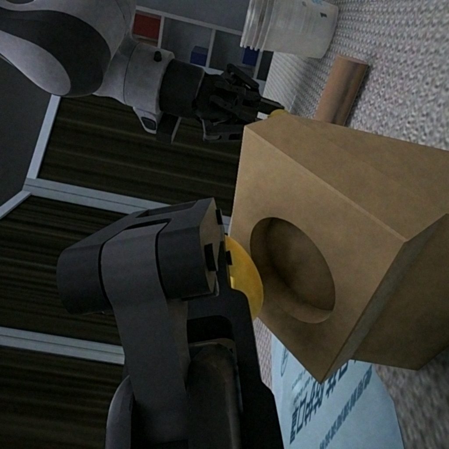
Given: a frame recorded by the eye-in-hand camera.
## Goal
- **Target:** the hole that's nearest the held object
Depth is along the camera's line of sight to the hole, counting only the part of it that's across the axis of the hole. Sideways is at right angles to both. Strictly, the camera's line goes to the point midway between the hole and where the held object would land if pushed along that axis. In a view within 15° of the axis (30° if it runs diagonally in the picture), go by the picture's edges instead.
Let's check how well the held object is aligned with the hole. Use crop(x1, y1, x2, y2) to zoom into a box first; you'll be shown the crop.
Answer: crop(120, 170, 390, 440)
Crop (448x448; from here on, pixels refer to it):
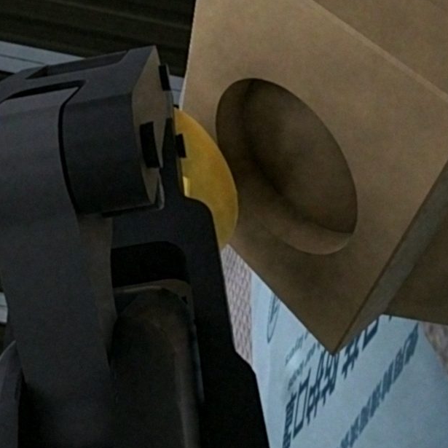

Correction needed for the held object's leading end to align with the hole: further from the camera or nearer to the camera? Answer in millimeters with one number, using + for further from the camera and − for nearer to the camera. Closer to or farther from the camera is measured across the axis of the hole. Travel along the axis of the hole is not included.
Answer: -22.1

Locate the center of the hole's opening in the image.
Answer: [279, 167]

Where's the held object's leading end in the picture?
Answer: [196, 167]

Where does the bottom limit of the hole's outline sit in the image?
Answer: [331, 253]

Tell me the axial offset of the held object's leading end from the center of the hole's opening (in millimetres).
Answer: 8.3

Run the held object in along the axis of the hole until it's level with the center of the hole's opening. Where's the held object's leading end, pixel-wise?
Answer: [218, 154]

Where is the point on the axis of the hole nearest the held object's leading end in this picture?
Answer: [254, 182]

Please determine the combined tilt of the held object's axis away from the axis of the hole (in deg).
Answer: 0.8
